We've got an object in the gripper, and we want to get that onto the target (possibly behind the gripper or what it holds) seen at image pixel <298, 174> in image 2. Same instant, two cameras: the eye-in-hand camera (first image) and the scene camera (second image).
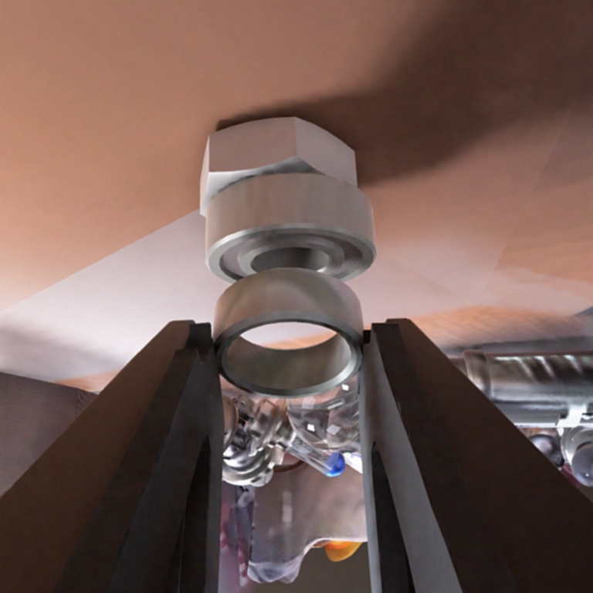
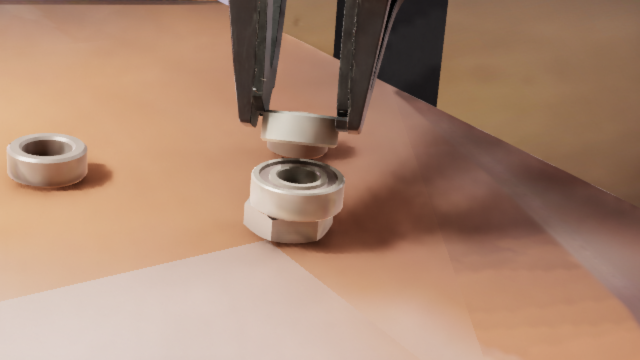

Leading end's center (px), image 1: [288, 313]
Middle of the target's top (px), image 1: [291, 264]
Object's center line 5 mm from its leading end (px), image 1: [288, 347]
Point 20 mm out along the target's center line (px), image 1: [294, 425]
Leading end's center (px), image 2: [298, 144]
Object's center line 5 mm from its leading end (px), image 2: [300, 122]
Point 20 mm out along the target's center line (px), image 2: [303, 91]
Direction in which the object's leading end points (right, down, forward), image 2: [-0.10, 0.99, 0.04]
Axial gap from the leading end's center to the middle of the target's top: 6.8 mm
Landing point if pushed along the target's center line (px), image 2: [297, 171]
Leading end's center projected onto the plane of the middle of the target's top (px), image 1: [287, 260]
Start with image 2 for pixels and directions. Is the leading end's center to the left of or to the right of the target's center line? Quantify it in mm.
0.4 mm left
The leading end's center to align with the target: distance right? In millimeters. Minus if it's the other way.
+0.4
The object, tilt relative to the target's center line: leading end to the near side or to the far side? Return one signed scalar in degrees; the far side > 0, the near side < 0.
-20
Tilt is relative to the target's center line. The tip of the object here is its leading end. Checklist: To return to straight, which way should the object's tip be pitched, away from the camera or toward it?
The tip should be pitched 20° away from the camera.
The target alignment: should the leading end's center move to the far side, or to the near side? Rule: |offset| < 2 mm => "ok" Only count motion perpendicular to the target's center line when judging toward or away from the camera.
ok
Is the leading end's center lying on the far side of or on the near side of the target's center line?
Far side
